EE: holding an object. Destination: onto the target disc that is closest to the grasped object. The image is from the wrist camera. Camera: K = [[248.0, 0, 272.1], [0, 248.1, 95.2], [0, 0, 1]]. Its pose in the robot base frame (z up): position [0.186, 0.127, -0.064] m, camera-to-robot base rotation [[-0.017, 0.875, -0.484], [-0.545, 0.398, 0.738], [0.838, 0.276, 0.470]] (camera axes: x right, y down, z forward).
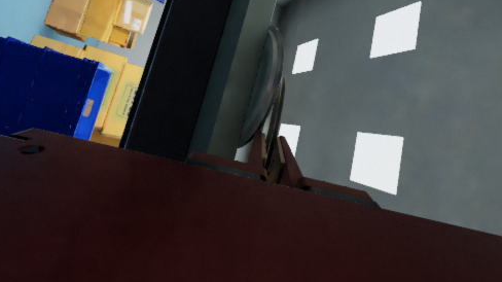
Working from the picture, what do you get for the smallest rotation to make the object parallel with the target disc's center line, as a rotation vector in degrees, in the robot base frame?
[-21, -9, 0]
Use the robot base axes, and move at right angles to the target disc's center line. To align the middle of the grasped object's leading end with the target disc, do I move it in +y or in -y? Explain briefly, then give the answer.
Move down in the image ≈ -31.7 mm, along [0.88, 0.48, 0.00]
Move away from the camera ≈ 3.5 mm, along [-0.48, 0.88, 0.00]
y: -31.7 × 0.48 + 3.5 × 0.88 = -12.1 mm
So: -y
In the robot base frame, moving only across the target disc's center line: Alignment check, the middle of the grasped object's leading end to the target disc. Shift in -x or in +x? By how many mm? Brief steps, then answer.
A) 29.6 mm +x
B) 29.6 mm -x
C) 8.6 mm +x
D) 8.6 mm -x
Move down in the image ≈ -31.7 mm, along [0.88, 0.48, 0.00]
Move away from the camera ≈ 3.5 mm, along [-0.48, 0.88, 0.00]
x: -31.7 × 0.88 + 3.5 × -0.48 = -29.6 mm
So: B
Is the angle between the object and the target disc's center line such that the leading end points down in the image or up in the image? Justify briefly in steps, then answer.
Leading end at (261, 133)
10 mm back along its center line: (274, 136)
If it were straight, that would be at (272, 135)
The difference has a component of 0.4 px up in the image
At about 1.3 px/mm, that's 0.4 / 1.3 = 0.3 mm
Its rear end leans asin(0.3 / 10) = 2° that way, so its leading end points down in the image
So: down
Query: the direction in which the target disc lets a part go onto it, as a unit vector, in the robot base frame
[0.00, 0.00, -1.00]
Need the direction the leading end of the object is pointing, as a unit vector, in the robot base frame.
[-0.16, 0.36, -0.92]
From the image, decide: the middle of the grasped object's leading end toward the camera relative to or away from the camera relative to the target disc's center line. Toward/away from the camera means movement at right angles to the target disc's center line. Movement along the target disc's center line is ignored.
toward
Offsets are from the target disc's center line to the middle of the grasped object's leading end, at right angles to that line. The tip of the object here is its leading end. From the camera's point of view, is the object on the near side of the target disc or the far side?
The near side.
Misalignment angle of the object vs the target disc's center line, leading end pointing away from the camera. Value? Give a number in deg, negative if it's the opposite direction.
+23
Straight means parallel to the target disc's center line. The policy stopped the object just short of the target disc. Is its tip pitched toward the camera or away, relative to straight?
Its tip is pitched away from the camera.
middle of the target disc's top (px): (248, 85)
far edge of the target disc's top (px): (228, 84)
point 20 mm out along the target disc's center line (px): (271, 93)
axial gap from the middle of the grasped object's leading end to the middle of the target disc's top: 19.7 mm
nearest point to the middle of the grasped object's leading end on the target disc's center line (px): (270, 93)
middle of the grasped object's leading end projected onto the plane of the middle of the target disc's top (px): (238, 127)
